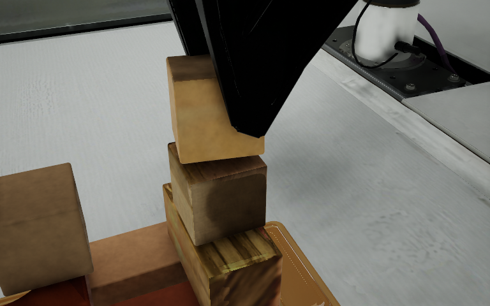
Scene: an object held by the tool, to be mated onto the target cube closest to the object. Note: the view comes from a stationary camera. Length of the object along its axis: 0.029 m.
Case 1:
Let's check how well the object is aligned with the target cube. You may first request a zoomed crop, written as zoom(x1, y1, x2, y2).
zoom(150, 20, 320, 190)
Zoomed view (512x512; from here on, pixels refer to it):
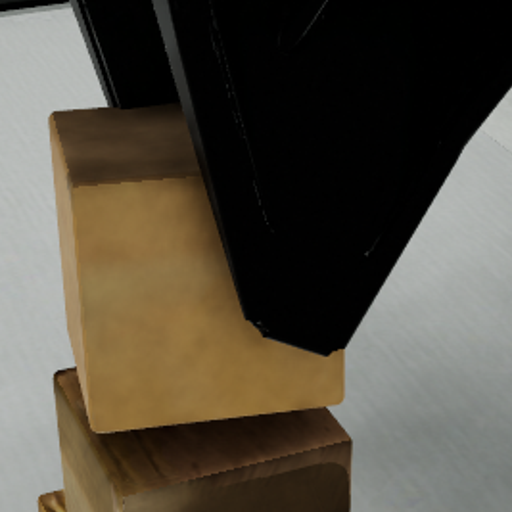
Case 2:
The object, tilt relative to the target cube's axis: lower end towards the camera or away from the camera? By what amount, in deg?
Towards, 7°
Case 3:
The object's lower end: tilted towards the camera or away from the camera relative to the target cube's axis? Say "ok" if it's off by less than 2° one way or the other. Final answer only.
Towards
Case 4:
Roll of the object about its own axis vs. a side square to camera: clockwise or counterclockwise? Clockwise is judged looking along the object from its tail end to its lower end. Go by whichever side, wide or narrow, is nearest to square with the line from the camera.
Counterclockwise
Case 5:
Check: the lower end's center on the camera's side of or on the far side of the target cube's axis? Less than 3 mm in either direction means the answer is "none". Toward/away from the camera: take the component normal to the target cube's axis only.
none
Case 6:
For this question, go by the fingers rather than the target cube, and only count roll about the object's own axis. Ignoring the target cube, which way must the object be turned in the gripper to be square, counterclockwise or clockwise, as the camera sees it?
It must be turned counterclockwise in the gripper.
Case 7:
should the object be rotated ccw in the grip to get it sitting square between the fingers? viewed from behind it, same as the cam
yes
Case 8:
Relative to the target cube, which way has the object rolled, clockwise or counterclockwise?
Clockwise
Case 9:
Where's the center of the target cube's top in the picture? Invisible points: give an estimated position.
(197, 401)
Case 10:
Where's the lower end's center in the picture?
(199, 368)
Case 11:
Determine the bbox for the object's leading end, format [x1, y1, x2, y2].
[67, 309, 346, 437]
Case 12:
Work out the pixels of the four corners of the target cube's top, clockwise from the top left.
(48, 368), (262, 321), (357, 436), (119, 497)
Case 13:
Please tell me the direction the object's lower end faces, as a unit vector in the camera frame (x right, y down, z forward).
[0.02, 0.89, 0.45]
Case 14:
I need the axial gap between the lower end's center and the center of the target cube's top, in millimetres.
4.7 mm
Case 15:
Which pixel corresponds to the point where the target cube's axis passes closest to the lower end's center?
(195, 368)
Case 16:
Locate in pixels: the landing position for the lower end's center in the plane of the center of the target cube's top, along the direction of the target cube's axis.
(200, 401)
